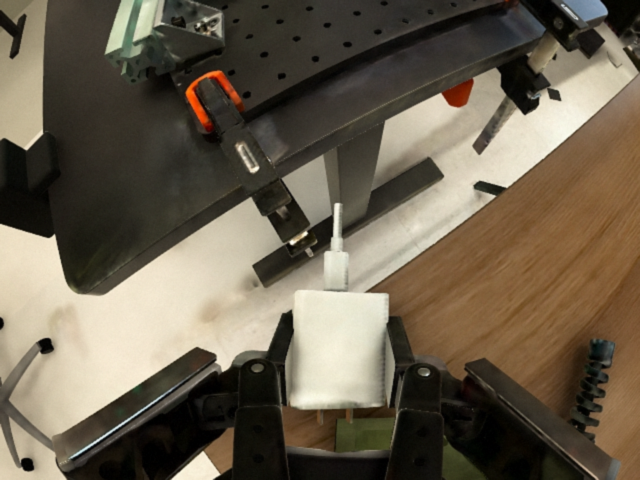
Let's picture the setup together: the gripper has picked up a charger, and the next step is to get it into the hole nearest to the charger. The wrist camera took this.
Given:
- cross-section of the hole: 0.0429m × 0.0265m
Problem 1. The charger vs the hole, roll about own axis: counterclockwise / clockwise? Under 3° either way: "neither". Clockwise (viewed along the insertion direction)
counterclockwise

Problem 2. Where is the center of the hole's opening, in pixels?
[399, 438]

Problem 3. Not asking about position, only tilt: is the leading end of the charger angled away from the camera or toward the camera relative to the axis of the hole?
toward

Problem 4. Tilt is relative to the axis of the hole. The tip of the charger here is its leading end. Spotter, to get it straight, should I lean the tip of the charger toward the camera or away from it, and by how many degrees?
Away from the camera, 4°

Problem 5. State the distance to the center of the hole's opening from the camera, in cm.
16.7 cm

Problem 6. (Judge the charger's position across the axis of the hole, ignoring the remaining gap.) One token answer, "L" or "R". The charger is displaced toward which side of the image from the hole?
L

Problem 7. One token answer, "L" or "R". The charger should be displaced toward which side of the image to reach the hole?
R

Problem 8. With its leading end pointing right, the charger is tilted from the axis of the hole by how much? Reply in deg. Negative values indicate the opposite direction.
-1

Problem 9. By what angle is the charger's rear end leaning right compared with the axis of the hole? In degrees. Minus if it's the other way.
1

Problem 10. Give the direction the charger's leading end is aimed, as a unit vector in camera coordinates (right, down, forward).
[-0.03, 0.96, -0.26]

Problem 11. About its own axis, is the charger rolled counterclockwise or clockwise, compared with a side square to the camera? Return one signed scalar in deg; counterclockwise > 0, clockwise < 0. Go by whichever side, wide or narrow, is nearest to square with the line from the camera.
15

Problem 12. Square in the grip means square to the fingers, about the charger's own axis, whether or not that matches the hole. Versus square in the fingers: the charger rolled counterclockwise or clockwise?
counterclockwise

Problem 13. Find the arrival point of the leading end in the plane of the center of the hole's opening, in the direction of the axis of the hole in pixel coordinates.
[334, 451]

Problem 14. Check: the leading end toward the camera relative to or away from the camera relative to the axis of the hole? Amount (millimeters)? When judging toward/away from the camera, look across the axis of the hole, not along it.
toward, 15.5 mm

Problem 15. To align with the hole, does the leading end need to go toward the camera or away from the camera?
away

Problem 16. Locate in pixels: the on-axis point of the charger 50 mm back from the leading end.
[338, 308]

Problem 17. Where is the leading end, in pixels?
[334, 422]
